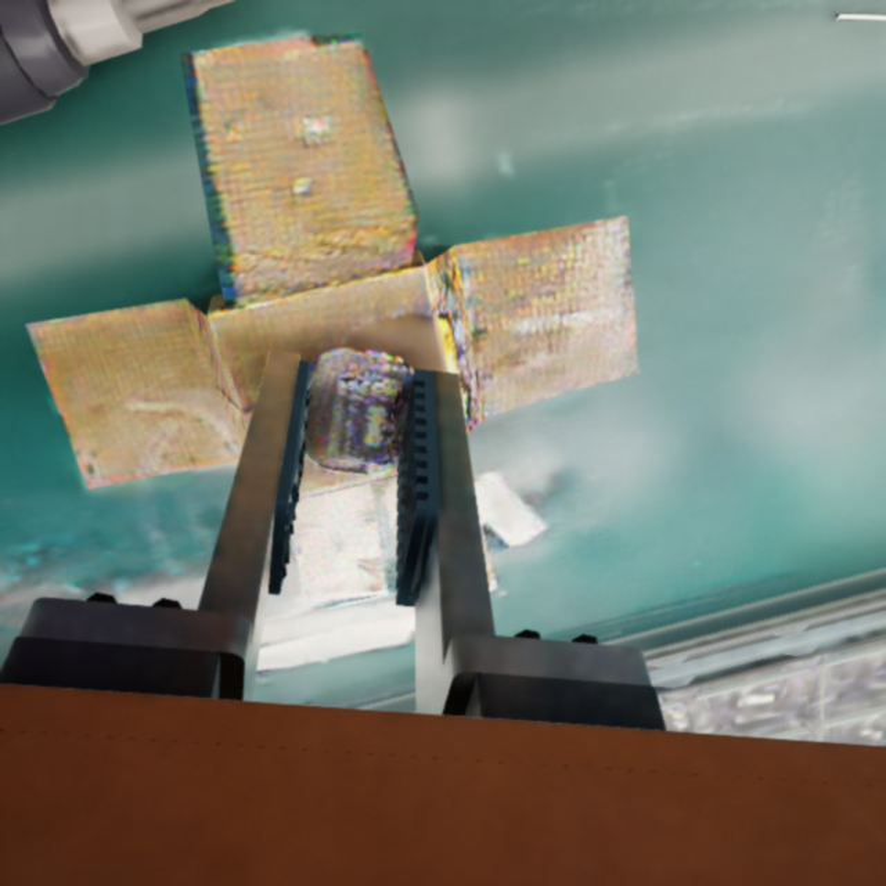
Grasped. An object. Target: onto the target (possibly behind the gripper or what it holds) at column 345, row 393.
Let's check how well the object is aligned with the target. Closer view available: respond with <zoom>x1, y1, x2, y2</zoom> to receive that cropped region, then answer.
<zoom>100, 110, 630, 640</zoom>
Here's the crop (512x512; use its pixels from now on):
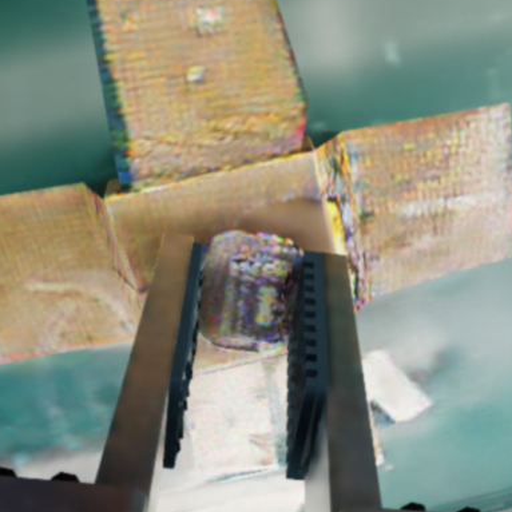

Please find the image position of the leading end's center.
(250, 293)

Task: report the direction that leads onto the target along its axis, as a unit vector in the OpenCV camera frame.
[-0.14, -0.49, 0.86]

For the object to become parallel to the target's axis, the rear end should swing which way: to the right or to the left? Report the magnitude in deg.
5.0° right

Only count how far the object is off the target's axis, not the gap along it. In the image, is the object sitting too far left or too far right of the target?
Right

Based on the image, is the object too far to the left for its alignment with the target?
No

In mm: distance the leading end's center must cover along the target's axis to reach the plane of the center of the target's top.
10 mm

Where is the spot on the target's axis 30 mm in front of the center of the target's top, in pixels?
(243, 344)

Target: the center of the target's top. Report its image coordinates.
(236, 274)

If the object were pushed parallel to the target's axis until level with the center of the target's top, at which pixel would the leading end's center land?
(247, 272)
